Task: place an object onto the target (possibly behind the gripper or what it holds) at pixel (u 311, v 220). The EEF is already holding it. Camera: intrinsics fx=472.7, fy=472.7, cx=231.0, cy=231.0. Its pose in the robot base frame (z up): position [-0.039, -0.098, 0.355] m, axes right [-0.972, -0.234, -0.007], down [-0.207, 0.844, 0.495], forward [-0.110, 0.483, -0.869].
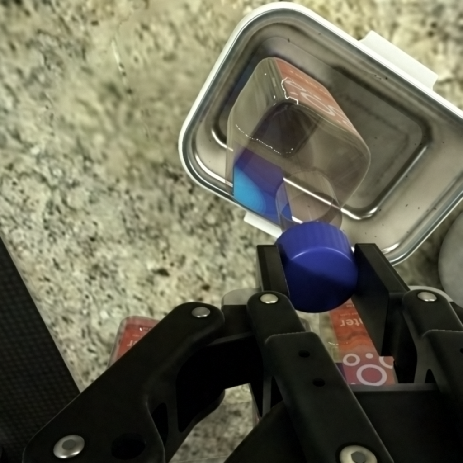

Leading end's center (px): (310, 256)
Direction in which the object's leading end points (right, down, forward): [-0.01, -0.52, 0.85]
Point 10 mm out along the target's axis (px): (314, 232)
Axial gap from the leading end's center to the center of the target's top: 17 mm
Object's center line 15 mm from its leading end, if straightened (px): (316, 278)

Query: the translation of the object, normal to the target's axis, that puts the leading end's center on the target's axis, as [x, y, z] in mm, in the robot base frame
[-0.5, -6.5, 0.0]

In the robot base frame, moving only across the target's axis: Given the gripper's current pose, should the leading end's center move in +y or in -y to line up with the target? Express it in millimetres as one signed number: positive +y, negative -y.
-6

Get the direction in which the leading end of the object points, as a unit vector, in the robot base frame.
[0.02, -0.03, -1.00]

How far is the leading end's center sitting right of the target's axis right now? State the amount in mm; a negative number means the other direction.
-4

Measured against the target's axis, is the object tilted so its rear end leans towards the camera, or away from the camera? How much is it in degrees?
Away, 2 degrees

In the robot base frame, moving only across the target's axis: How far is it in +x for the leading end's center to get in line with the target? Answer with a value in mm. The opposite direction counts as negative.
-1

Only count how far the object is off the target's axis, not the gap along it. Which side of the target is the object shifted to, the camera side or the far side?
The far side, 5 mm.
